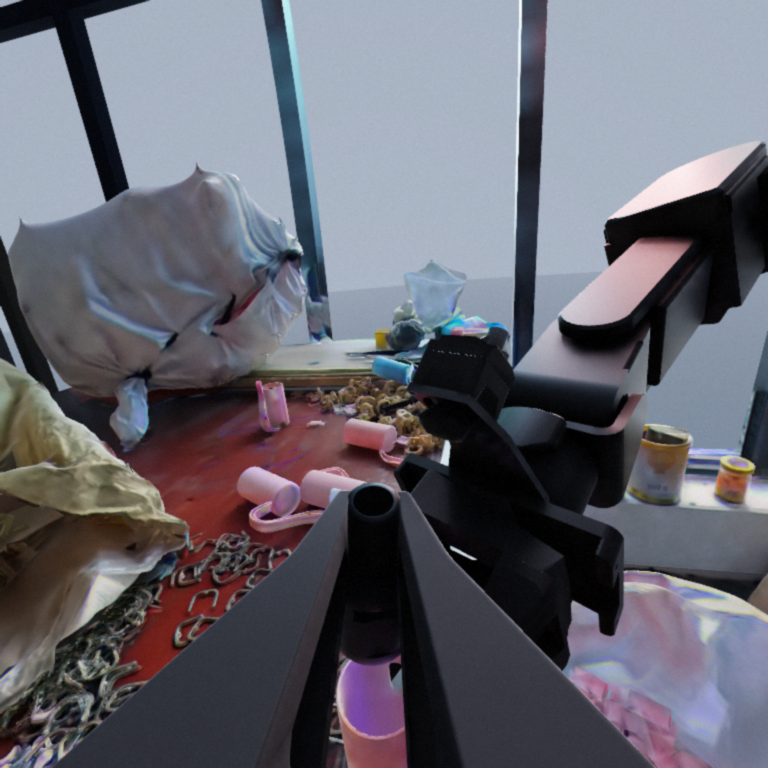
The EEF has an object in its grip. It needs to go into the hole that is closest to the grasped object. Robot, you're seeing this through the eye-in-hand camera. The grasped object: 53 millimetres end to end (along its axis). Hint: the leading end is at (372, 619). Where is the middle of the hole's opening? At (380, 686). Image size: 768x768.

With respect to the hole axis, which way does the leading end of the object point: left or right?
Left
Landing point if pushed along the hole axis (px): (380, 681)

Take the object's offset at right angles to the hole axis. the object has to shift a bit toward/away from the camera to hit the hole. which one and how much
toward, 1.7 mm
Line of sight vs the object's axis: 30°
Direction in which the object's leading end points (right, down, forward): [-0.02, 0.88, 0.48]

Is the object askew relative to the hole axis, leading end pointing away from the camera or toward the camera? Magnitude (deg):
11° away

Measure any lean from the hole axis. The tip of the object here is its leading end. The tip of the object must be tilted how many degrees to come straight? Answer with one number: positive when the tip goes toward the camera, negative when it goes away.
+11°
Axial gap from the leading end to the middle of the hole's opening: 28.8 mm
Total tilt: 12°
